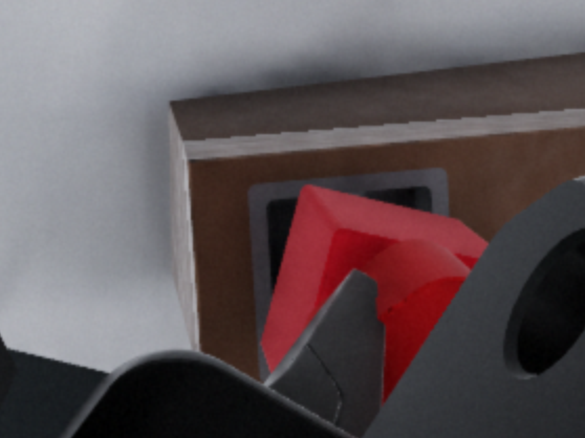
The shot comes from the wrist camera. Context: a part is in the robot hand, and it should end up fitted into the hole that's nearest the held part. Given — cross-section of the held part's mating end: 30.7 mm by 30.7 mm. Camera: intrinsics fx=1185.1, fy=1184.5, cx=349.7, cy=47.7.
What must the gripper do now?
Roll the part 18.2° counterclockwise, as seen from its back end. Move the part 0.6 mm down in the image. Then push it straight in.
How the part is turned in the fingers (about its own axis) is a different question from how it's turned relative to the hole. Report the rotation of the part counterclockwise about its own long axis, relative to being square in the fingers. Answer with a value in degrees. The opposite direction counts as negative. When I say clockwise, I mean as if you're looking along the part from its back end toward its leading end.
18.3
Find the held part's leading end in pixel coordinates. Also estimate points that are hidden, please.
(362, 283)
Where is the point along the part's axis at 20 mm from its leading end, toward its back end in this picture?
(384, 315)
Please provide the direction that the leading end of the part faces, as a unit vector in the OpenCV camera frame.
[-0.18, -0.07, 0.98]
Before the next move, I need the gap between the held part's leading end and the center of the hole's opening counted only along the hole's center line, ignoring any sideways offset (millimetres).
8.2
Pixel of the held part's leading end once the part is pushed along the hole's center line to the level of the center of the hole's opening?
(353, 272)
